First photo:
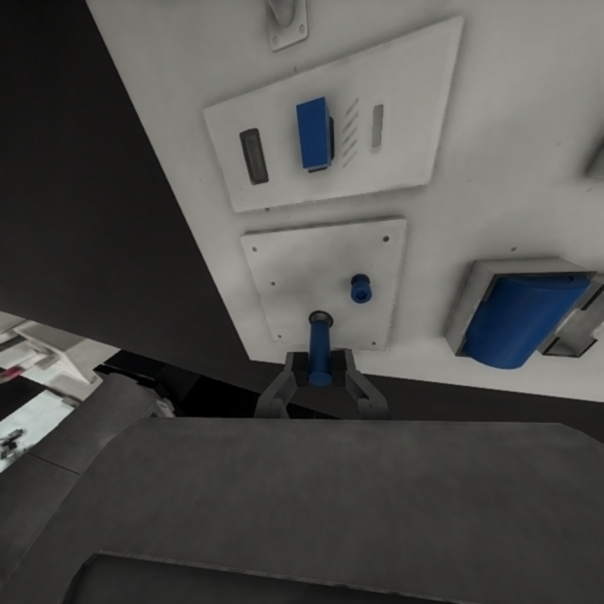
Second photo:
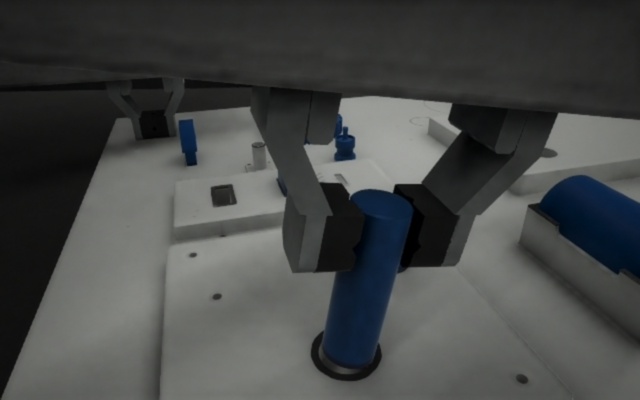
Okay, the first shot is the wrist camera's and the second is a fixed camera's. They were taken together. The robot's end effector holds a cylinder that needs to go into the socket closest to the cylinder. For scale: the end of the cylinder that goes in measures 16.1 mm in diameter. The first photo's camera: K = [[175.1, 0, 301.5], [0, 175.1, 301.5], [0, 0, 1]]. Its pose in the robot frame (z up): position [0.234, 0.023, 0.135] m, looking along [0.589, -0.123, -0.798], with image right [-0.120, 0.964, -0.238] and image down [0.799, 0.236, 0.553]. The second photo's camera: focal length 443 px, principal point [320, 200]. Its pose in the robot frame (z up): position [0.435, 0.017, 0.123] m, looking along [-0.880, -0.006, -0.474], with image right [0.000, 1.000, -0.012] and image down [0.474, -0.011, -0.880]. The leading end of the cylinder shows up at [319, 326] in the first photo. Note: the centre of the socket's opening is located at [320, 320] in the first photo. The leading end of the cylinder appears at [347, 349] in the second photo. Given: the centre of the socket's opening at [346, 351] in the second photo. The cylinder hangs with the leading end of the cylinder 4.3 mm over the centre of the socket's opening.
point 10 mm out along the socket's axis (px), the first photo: [319, 328]
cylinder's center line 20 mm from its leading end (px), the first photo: [319, 343]
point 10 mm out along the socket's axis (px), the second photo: [346, 327]
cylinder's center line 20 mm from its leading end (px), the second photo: [359, 296]
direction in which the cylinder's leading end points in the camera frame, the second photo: [-0.14, 0.89, 0.43]
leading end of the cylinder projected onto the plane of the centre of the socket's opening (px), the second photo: [347, 359]
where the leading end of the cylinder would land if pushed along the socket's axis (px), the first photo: [320, 323]
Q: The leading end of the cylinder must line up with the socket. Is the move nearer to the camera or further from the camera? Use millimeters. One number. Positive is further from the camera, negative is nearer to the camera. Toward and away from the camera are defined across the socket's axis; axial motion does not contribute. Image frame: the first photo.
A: -3
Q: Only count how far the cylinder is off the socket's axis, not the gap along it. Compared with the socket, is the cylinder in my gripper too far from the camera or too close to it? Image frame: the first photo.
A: It's too far from the camera.
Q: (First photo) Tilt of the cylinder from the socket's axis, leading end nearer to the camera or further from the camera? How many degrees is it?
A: 2° further
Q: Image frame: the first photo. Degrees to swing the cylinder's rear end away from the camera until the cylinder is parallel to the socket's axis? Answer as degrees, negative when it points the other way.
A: 2
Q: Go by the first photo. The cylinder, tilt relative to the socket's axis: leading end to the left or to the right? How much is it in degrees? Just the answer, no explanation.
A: 9° left
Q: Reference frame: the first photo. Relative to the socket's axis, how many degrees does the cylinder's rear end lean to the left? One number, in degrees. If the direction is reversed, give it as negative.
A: -9
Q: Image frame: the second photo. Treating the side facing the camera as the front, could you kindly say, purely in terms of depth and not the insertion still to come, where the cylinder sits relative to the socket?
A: In front of it
